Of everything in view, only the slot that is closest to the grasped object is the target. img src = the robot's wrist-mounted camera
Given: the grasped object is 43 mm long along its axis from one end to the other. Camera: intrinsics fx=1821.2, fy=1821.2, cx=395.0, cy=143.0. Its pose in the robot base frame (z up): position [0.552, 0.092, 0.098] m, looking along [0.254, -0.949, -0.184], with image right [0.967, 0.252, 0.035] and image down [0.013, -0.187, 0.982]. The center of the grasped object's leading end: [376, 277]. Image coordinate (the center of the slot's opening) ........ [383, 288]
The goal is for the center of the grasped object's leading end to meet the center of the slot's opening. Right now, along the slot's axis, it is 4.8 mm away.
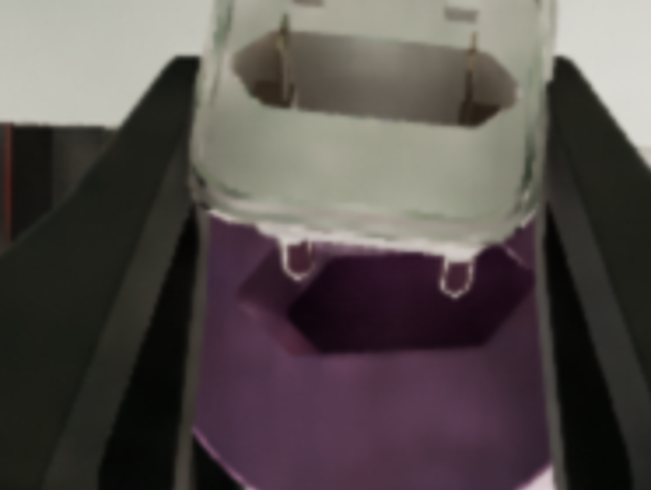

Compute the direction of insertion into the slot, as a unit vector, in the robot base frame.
[0.42, -0.91, 0.00]
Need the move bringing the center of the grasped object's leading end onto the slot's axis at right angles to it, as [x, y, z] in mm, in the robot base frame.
[-0.1, 0.0, 0.7]
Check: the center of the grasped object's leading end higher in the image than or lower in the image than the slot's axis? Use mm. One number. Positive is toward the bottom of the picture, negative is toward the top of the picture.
-0.7
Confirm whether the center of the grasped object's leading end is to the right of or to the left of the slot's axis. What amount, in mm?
0.1 mm right
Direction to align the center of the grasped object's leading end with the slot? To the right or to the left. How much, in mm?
0.1 mm left
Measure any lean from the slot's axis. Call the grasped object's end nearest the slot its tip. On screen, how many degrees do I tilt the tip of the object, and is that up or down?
22°, up
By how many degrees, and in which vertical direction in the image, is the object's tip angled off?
22° down
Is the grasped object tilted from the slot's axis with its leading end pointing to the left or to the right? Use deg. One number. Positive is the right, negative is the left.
-9
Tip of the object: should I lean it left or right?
Right.
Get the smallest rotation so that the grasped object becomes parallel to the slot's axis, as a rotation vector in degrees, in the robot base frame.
[20, 9, 10]
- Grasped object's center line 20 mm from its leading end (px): [375, 186]
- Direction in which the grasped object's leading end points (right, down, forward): [0.00, 0.53, 0.85]
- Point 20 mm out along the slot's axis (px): [349, 269]
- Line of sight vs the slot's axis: 12 degrees
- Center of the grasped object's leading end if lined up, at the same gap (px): [376, 284]
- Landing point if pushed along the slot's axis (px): [384, 282]
